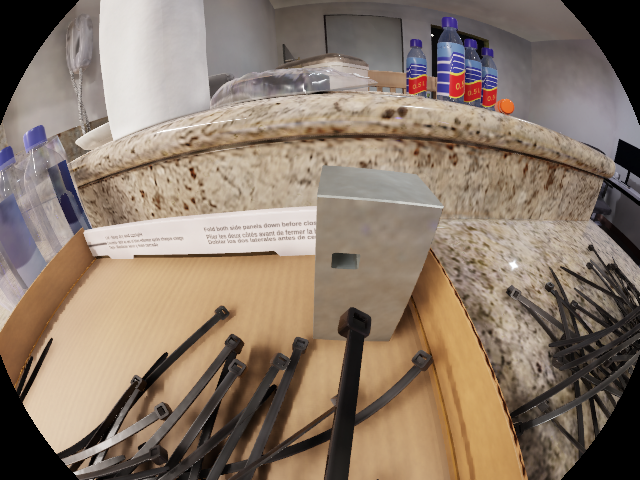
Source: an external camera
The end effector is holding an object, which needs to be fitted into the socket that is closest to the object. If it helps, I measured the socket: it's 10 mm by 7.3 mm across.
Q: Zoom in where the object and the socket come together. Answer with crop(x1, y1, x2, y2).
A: crop(200, 200, 430, 430)
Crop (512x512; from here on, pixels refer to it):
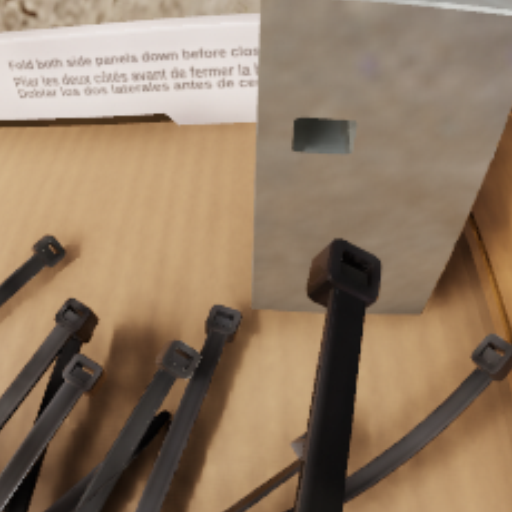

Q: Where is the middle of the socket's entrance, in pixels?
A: (324, 136)

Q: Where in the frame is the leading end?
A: (345, 251)

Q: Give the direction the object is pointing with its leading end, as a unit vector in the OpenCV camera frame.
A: [0.06, -0.57, 0.82]

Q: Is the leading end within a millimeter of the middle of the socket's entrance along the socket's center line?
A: No

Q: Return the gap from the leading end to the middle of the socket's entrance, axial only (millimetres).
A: 24.7

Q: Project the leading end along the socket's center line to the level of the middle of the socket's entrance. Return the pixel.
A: (338, 126)

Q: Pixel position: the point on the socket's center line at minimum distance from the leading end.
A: (327, 262)

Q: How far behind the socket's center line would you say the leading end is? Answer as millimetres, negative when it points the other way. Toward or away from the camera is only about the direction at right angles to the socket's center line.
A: -2.0

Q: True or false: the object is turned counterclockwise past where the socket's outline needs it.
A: False

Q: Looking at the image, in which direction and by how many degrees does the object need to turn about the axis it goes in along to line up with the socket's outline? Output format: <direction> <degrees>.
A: counterclockwise 26
